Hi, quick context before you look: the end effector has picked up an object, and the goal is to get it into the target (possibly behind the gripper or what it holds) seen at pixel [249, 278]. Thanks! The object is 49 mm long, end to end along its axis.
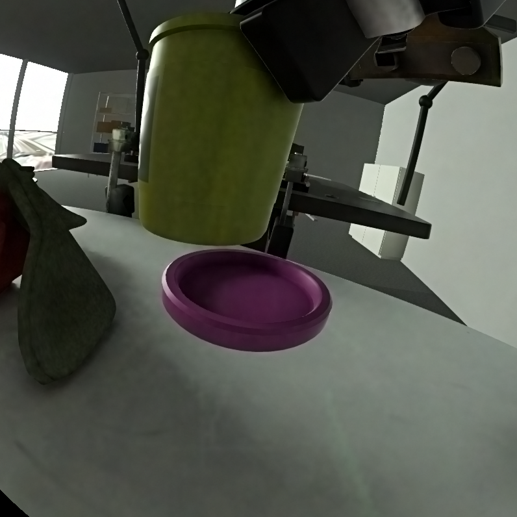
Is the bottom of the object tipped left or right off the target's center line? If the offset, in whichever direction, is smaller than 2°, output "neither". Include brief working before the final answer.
Bottom at (202, 224)
30 mm back along its center line: (217, 119)
If it were straight, that would be at (219, 119)
The difference has a component of 1.9 px left
At about 3.57 px/mm, that's 1.9 / 3.57 = 0.5 mm
Its back end leans asin(0.5 / 30) = 1° that way, so its bottom points right
Final answer: neither
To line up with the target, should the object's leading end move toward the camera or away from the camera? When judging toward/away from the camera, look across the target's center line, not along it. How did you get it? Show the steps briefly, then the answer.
Bottom at (202, 224), target at (249, 278)
Gap along the axis ≈ 13.1 mm
Pushed straight in, it lands at (198, 265)
Its miss has a component of 6.4 px away from the camera
Scale that way ≈ 1.41 px/mm
Offset = 6.4 / 1.41 = 4.5 mm
Final answer: toward
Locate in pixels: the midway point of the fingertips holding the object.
(207, 90)
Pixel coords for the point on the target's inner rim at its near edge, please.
(253, 321)
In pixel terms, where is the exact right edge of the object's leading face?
(265, 232)
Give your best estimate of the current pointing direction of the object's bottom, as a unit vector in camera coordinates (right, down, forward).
[-0.17, 0.96, 0.23]
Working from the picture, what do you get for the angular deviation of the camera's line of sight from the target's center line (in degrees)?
64°
